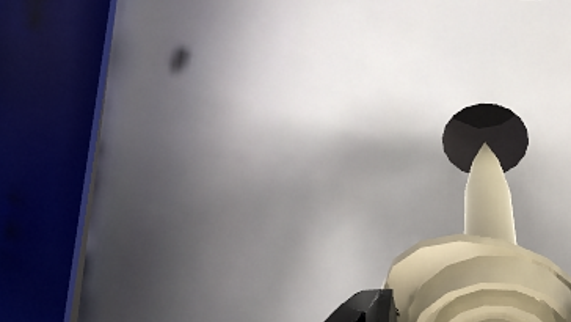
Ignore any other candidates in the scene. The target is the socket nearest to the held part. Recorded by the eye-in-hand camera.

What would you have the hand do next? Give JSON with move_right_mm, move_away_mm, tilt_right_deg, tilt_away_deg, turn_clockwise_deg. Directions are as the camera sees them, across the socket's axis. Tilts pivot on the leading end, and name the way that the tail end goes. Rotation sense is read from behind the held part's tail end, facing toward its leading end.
{"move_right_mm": 0.1, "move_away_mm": 0.0, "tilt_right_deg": 0, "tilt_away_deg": 0, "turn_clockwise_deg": 0}
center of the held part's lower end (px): (484, 142)
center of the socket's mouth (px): (485, 140)
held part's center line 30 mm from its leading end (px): (492, 301)
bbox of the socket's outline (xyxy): [442, 103, 528, 176]
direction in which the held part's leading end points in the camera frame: [0.06, -0.45, 0.89]

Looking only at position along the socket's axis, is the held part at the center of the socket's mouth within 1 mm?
yes
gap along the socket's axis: 0 mm
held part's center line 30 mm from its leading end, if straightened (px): (493, 303)
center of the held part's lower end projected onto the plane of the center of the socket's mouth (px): (484, 140)
